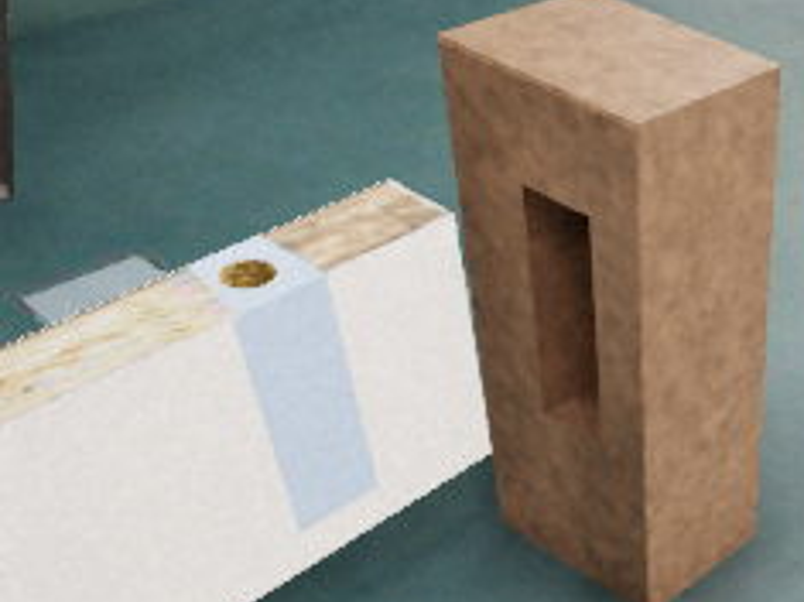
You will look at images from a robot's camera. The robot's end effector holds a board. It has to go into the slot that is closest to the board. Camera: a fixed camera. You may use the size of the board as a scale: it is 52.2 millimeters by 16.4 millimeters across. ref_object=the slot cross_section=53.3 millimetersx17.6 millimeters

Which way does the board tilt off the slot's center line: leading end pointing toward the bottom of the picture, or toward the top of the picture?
up
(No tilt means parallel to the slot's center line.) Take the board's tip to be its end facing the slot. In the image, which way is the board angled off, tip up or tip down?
Tip up
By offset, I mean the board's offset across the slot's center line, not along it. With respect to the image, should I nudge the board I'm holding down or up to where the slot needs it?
down
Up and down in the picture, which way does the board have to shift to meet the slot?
Down
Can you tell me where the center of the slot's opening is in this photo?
[564, 324]
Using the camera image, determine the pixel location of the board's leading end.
[443, 325]
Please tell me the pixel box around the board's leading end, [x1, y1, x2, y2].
[388, 179, 491, 452]
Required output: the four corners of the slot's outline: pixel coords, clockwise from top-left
[521, 183], [589, 216], [602, 448], [543, 414]
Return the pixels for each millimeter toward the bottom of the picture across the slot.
5.2
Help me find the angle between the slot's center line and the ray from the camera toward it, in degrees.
55 degrees
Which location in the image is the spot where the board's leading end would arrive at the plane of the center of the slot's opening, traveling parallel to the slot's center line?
[543, 276]
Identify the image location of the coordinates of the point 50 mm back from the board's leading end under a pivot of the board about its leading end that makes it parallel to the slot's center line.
[202, 442]
